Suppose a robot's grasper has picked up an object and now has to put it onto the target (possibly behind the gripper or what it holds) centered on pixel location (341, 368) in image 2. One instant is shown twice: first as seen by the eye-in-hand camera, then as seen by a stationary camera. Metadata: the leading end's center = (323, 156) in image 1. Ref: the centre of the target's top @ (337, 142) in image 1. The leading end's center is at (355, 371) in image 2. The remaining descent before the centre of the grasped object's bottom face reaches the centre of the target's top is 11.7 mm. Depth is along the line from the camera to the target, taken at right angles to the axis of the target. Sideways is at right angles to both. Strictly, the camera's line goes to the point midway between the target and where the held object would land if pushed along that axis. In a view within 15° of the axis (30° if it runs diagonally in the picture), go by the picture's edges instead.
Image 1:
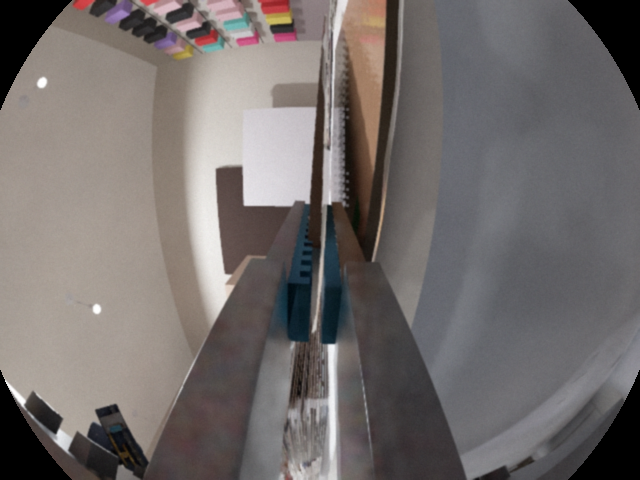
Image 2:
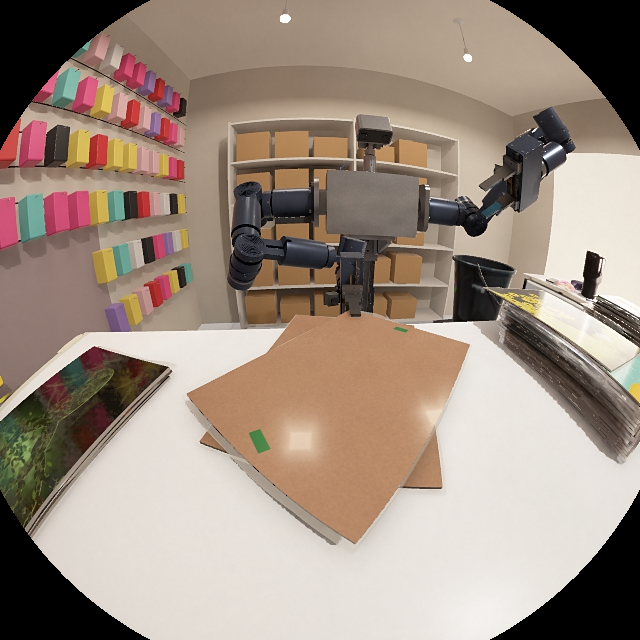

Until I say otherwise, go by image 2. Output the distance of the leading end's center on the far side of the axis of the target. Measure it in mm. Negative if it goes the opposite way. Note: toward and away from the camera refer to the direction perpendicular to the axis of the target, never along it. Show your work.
Image 2: leading end at (355, 371), target at (341, 368)
Image 1: leading end at (323, 156), target at (337, 142)
Let g be the gap along the axis, d the offset away from image 2's camera, and s the offset to the right in image 2
s ≈ 16.1 mm
In image 2 it looks -2.5 mm out along the axis: 0.81 g + 0.58 d - 0.02 s = -2.5
In image 1 it looks 12.9 mm out along the axis: 1.0 g - 0.06 d + 0.01 s = 12.9
Solving: g = 11.5 mm, d = -19.9 mm
Answer: -19.9
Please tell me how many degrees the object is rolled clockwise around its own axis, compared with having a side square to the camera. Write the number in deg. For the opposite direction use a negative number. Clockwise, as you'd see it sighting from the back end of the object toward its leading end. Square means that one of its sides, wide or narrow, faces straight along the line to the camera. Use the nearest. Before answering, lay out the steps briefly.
Across its leading end, its midline runs from (289, 342) to (446, 408)
Square to the camera, that would run from (264, 363) to (446, 375)
So it's rolled about 31° clockwise
Answer: 31
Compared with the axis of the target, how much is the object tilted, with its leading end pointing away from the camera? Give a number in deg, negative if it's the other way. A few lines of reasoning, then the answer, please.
If it were straight, the object would be seen about 54° from end-on
It's seen about 55° from end-on
Its back end leans 55 - 54 = 1° further from the camera, so its leading end points nearer to the camera
Answer: -1
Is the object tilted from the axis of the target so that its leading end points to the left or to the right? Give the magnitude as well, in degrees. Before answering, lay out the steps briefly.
Leading end at (355, 371)
10 mm back along its center line: (356, 364)
If it were straight, that would be at (356, 364)
The difference has a component of 0.1 px to the left
At about 0.94 px/mm, that's 0.1 / 0.94 = 0.1 mm
Its back end leans asin(0.1 / 10) = 1° that way, so its leading end points to the right
Answer: 1 degree right
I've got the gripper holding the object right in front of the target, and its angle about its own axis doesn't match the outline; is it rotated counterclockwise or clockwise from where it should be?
It's rotated 27° clockwise from where it should be.
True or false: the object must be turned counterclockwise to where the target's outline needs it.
True
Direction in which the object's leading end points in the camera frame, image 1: [1.00, 0.04, 0.01]
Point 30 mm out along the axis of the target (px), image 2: (342, 347)
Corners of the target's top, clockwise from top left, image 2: (296, 314), (414, 325), (443, 487), (198, 441)
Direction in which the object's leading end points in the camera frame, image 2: [0.02, 0.91, 0.40]
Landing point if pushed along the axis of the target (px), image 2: (354, 380)
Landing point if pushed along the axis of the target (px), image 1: (335, 156)
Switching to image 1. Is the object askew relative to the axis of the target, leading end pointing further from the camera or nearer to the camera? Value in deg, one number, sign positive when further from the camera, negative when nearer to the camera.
1
